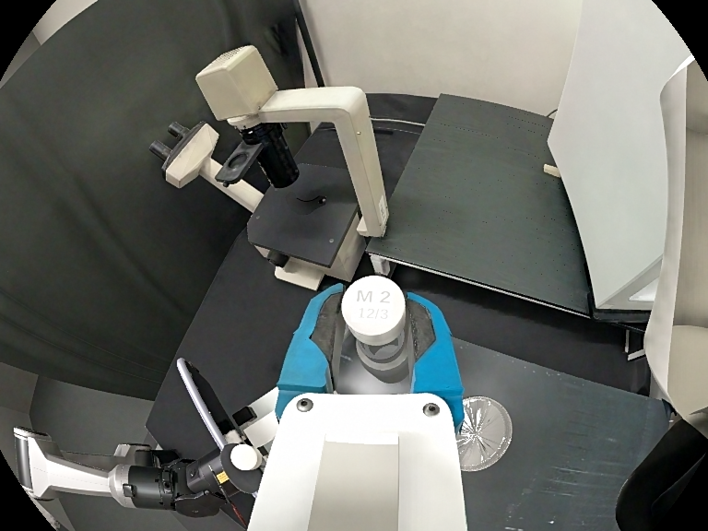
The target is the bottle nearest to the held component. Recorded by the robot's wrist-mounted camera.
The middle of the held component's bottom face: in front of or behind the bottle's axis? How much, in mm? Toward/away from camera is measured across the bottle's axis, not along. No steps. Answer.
behind, 11 mm

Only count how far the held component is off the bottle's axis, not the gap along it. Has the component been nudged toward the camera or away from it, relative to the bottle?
Away from it

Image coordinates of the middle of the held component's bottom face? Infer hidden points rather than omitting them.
[376, 316]

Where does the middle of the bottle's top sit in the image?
[380, 335]

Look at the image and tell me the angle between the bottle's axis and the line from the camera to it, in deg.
14°

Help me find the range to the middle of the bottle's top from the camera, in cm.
20.2 cm

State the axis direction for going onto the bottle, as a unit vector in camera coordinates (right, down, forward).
[0.18, 0.46, 0.87]

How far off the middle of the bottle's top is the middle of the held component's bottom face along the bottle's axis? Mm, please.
Can't tell exactly from nearly end-on: probably 1 to 22 mm. A side view would settle it.

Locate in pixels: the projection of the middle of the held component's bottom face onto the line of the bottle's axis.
[378, 332]

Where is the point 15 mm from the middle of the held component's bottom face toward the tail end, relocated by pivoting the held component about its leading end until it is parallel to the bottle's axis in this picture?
[374, 310]

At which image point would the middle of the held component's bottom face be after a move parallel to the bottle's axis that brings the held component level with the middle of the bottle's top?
[378, 320]
